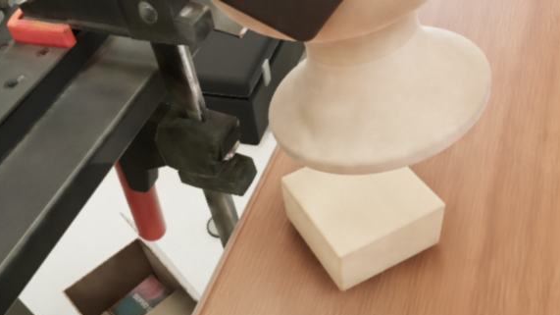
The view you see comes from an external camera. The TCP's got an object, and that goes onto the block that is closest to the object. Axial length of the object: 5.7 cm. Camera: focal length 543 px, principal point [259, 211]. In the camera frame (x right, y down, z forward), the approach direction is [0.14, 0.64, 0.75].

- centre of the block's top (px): [358, 189]
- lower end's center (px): [375, 102]
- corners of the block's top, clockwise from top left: [278, 177], [375, 132], [448, 203], [339, 258]
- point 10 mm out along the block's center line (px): [358, 160]
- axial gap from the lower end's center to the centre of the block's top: 29.7 mm
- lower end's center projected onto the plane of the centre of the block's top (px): [372, 202]
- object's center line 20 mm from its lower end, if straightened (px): [377, 7]
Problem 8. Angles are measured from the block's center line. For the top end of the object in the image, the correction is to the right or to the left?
right
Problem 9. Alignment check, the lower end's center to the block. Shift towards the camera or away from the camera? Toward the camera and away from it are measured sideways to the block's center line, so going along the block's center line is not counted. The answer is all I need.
away
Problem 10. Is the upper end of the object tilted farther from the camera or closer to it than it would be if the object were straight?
farther
